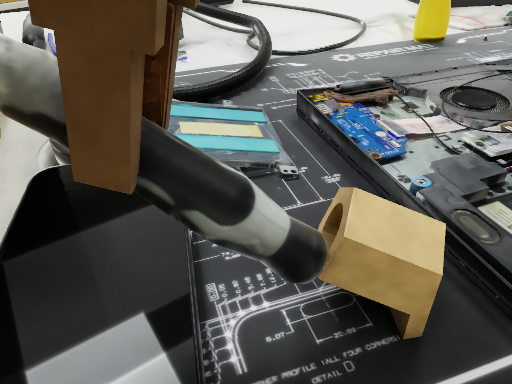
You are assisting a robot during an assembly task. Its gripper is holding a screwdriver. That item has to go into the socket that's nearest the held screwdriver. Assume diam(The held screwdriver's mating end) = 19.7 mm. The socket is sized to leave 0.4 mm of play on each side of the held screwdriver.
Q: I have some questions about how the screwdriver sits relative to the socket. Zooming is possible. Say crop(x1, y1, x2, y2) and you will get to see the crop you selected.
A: crop(70, 60, 380, 370)
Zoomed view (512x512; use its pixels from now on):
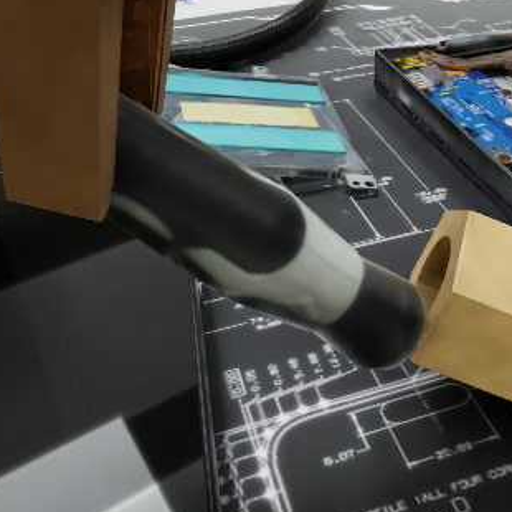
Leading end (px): (399, 333)
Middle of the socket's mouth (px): (429, 280)
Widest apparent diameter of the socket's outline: 98 px
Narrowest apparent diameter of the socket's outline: 25 px
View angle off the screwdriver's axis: 59 deg
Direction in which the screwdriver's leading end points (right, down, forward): [0.79, 0.52, 0.33]
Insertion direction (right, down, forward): [0.93, 0.37, 0.04]
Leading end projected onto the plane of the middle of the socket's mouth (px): (423, 342)
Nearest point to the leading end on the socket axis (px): (406, 272)
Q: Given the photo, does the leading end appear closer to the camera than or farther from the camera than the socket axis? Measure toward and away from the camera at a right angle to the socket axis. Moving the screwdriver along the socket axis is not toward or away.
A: Closer
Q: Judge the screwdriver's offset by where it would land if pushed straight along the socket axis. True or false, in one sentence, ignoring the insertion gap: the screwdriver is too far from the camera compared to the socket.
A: False, it is not too far from the camera.
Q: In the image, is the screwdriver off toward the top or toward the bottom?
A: Bottom
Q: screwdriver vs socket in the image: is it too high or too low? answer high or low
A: low
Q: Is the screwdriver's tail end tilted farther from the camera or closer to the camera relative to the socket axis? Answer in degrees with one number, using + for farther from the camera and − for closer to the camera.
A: -18
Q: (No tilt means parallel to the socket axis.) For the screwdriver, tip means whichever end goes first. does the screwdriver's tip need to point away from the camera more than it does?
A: no
